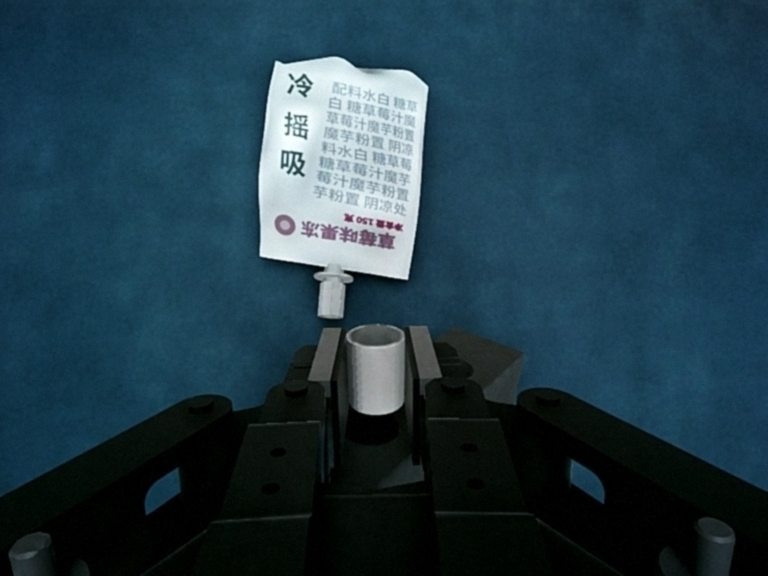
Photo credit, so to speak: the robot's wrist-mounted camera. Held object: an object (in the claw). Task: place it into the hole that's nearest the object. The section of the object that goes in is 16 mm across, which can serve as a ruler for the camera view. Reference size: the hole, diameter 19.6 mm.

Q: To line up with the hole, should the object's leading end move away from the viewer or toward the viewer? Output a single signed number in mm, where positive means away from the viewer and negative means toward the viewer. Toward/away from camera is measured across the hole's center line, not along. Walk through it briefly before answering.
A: Leading end at (376, 401), hole at (367, 425)
Gap along the axis ≈ 12.5 mm
Pushed straight in, it lands at (371, 438)
Its miss has a component of 12.2 px toward the viewer
Scale that way ≈ 1.95 px/mm
Offset = 12.2 / 1.95 = 6.3 mm
=> 6.3
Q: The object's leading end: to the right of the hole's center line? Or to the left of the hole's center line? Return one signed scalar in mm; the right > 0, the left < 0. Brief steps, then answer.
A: Leading end at (376, 401), hole at (367, 425)
Gap along the axis ≈ 12.5 mm
Pushed straight in, it lands at (371, 438)
Its miss has a component of 5.5 px to the right
Scale that way ≈ 3.35 px/mm
Offset = 5.5 / 3.35 = 1.6 mm
=> 1.6
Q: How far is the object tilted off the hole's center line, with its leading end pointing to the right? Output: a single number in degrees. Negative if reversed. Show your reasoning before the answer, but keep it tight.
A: Leading end at (376, 401)
20 mm back along its center line: (375, 336)
If it were straight, that would be at (384, 337)
The difference has a component of 9.1 px to the left
At about 3.65 px/mm, that's 9.1 / 3.65 = 2.5 mm
Its back end leans asin(2.5 / 20) = 7° that way, so its leading end points to the right
=> 7
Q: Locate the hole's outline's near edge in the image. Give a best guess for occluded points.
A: (365, 444)
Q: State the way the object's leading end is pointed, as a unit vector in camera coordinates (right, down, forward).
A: [0.01, 0.95, 0.32]
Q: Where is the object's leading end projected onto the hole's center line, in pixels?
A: (372, 389)
